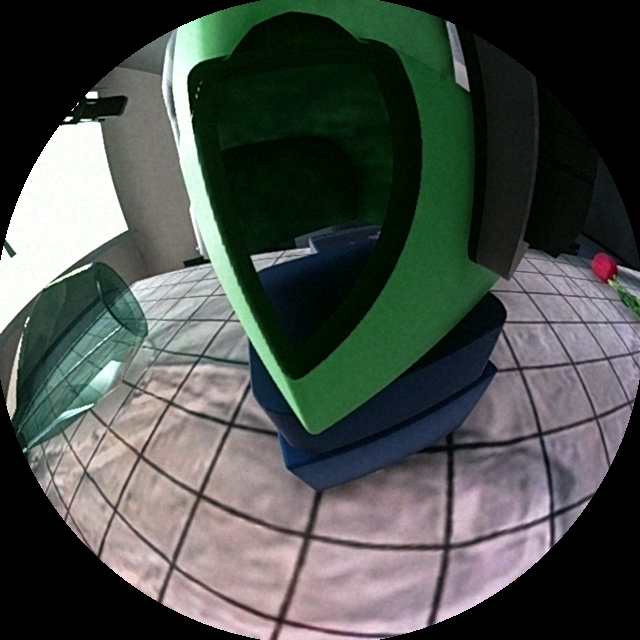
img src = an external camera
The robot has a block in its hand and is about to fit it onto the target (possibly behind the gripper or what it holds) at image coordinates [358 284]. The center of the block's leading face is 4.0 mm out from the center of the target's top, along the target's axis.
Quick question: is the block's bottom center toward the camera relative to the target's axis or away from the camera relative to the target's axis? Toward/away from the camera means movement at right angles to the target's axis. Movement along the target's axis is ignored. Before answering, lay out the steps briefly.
Bottom at x=349, y=265, target at x=358, y=284
Gap along the axis ≈ 4.0 mm
Pushed straight on, it lands at x=351, y=278
Its miss has a component of 6.1 px away from the camera
Scale that way ≈ 1.81 px/mm
Offset = 6.1 / 1.81 = 3.4 mm
So: away
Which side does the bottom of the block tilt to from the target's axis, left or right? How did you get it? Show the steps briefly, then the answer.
Bottom at x=349, y=265
30 mm back along its center line: x=342, y=148
If it were straight, that would be at x=333, y=149
The difference has a component of 9.5 px right
At about 4.6 px/mm, that's 9.5 / 4.6 = 2.1 mm
Its rear end leans asin(2.1 / 30) = 4° that way, so its bottom points left
So: left
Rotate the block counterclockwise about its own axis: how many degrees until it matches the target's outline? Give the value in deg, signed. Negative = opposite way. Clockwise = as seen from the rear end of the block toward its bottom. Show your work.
Across its bottom, its midline runs from x=237, y=316 to x=418, y=238
Matched to the target, that would run from x=232, y=296 to x=437, y=248
So it's rolled about 17° counterclockwise
So: -17
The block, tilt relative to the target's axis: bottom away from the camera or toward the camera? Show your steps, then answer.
If it were straight, the block would be seen about 65° from end-on
It's seen about 61° from end-on
Its rear end leans 65 - 61 = 4° toward the camera, so its bottom points away from the camera
So: away
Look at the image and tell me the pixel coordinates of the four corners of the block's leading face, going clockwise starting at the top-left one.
x=213, y=268, x=358, y=217, x=500, y=278, x=312, y=438
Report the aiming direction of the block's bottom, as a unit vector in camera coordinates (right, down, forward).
[0.10, 0.73, 0.67]
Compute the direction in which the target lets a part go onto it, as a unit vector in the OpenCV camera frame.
[0.17, 0.78, 0.61]
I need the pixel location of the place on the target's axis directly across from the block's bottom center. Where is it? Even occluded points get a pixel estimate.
x=357, y=270
